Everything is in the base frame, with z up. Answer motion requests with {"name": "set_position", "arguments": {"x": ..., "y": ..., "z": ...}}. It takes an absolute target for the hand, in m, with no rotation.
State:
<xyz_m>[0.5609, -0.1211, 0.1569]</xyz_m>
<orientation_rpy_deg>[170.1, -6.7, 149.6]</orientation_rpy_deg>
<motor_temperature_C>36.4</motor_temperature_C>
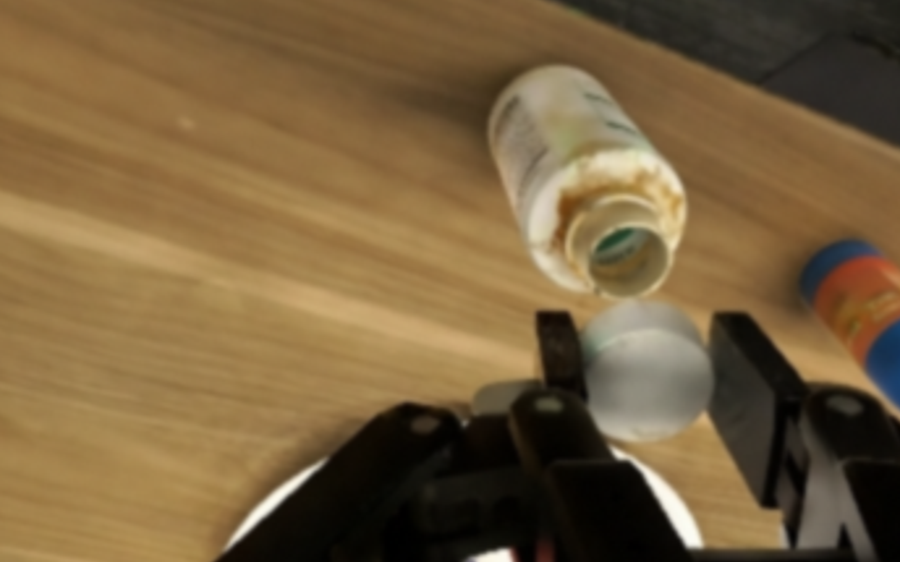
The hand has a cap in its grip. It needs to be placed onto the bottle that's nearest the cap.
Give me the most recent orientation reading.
[170.1, -6.7, 149.6]
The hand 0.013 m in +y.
{"name": "set_position", "arguments": {"x": 0.5609, "y": -0.1081, "z": 0.1569}}
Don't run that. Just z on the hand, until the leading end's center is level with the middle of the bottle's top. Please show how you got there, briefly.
Now at [0.5609, -0.1211, 0.1569]
Move by [0.0000, 0.0000, -0.0332]
x: 0.5609 + 0.0000 = 0.5609
y: -0.1211 + 0.0000 = -0.1211
z: 0.1569 - 0.0332 = 0.1237
Answer: {"name": "set_position", "arguments": {"x": 0.5609, "y": -0.1211, "z": 0.1237}}
